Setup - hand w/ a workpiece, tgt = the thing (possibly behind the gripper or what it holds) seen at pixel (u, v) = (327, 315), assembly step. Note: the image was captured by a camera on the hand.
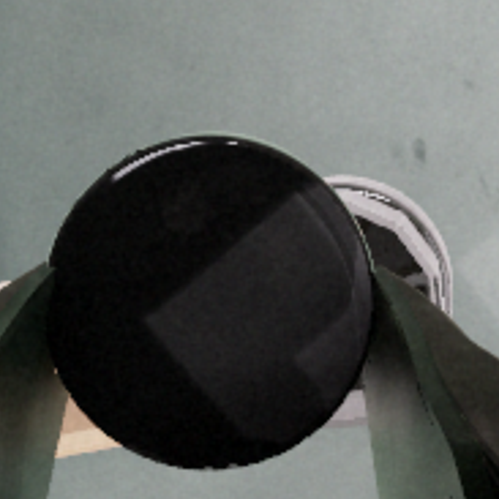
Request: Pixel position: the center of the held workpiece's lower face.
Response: (214, 280)
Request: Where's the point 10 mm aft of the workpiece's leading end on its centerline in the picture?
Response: (211, 292)
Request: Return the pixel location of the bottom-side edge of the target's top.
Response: (327, 430)
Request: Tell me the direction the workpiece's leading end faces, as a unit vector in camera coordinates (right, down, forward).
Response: [-0.01, 0.03, 1.00]
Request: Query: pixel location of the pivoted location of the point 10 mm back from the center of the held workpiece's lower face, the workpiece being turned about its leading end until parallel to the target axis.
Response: (197, 294)
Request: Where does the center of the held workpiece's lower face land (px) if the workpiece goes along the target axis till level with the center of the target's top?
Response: (241, 257)
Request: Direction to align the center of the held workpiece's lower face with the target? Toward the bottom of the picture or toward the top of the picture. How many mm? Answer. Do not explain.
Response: Down, 9.3 mm
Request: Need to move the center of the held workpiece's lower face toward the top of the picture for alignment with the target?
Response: No
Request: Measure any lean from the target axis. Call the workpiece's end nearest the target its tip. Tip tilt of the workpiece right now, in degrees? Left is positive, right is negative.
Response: +11°
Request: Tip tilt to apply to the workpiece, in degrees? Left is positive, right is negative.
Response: -11°
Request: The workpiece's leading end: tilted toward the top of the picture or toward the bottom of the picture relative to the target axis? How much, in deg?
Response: Down, 2°
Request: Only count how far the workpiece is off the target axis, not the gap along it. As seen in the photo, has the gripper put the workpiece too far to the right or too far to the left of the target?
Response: It has put it too far to the left.
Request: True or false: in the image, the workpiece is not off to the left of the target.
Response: False
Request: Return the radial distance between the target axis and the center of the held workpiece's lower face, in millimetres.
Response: 17.5 mm
